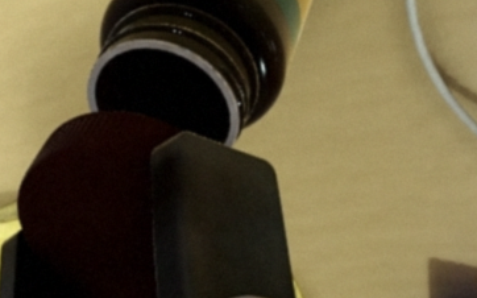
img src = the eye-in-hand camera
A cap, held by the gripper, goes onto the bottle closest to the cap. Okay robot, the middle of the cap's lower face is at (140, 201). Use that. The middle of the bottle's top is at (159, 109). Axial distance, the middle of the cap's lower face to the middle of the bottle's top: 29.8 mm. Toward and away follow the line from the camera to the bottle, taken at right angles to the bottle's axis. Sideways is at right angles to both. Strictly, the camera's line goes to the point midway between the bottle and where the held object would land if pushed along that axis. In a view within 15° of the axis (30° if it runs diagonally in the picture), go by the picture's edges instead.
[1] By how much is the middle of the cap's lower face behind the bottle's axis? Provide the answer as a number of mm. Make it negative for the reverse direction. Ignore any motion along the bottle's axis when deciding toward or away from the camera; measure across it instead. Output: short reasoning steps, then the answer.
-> Leading end at (140, 201), bottle at (159, 109)
Gap along the axis ≈ 29.8 mm
Pushed straight on, it lands at (187, 107)
Its miss has a component of 15.2 px toward the viewer
Scale that way ≈ 3.5 px/mm
Offset = 15.2 / 3.5 = 4.3 mm
Answer: -4.3
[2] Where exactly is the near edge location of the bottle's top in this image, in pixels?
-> (189, 51)
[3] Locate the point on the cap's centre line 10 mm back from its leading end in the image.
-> (120, 240)
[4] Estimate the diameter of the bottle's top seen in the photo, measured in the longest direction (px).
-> 161 px
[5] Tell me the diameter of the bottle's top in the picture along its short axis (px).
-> 121 px
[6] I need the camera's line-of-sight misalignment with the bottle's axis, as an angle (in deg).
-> 41°
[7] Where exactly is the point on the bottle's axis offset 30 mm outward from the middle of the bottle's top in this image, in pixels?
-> (109, 202)
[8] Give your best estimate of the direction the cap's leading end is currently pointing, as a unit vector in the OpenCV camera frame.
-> [0.35, -0.52, 0.78]
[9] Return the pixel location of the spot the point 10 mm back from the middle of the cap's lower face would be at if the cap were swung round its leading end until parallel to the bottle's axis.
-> (121, 240)
